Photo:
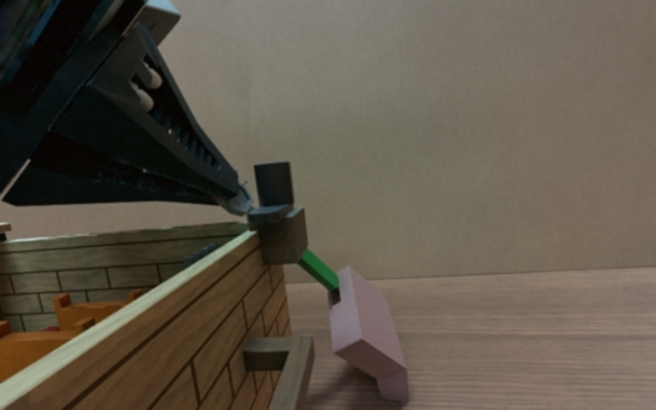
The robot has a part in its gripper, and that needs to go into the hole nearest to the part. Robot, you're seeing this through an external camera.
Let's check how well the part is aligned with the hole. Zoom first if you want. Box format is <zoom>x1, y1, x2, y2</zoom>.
<zoom>270, 240, 370, 340</zoom>
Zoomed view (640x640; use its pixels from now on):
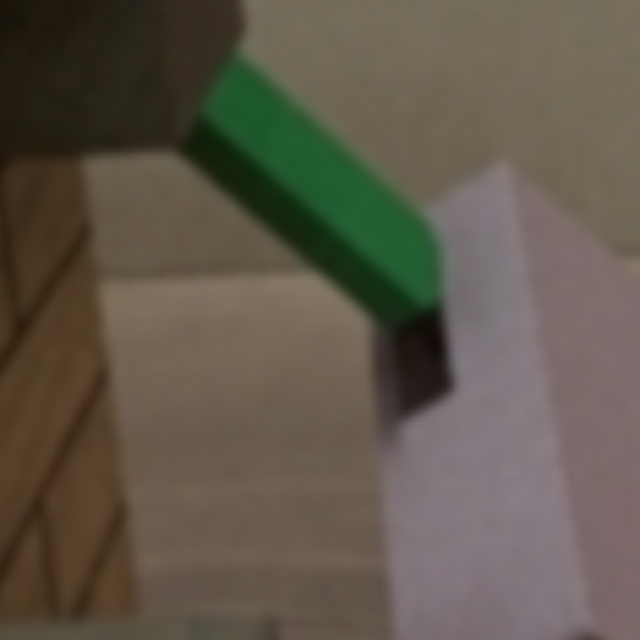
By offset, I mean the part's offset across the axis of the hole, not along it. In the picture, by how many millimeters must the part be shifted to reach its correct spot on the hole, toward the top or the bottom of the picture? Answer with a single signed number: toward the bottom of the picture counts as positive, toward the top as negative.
+6 mm
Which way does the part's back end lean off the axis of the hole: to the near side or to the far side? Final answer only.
Far side
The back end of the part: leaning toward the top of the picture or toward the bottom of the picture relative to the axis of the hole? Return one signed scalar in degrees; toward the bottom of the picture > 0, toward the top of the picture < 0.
-3
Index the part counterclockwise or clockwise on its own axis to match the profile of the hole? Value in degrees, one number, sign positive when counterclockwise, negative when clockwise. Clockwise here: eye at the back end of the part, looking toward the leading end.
6
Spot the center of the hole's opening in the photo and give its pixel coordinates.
(421, 355)
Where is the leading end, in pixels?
(421, 287)
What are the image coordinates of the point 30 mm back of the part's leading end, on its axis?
(239, 128)
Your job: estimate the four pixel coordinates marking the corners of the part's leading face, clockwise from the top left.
(402, 262), (444, 241), (441, 314), (397, 335)
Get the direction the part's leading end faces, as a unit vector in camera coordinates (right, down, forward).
[0.64, 0.66, 0.40]
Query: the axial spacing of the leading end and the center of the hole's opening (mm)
4 mm
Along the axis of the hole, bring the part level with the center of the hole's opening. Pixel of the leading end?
(442, 303)
